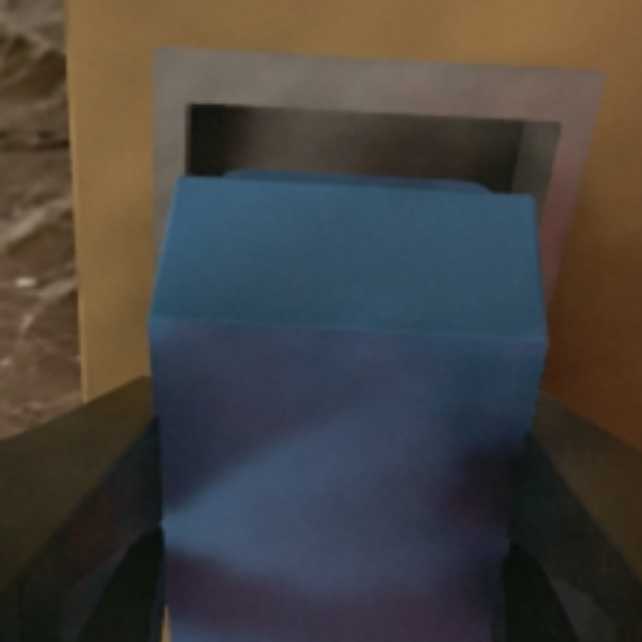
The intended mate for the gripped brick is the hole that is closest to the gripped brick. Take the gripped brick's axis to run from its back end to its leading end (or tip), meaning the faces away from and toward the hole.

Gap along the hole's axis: 4 mm
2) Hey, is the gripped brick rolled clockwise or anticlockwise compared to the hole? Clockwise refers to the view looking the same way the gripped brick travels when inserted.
Anticlockwise
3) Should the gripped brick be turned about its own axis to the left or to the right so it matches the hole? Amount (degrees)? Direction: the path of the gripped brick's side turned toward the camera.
3° right
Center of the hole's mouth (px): [343, 374]
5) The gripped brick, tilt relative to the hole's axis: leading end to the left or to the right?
Right
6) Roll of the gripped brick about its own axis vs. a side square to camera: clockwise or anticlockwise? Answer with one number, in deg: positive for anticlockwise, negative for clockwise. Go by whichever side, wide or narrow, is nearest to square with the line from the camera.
0
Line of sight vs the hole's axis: 44°
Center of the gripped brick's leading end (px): [342, 399]
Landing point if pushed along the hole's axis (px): [341, 374]
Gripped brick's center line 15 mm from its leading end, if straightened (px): [347, 509]
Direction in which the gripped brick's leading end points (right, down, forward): [0.05, -0.69, 0.72]
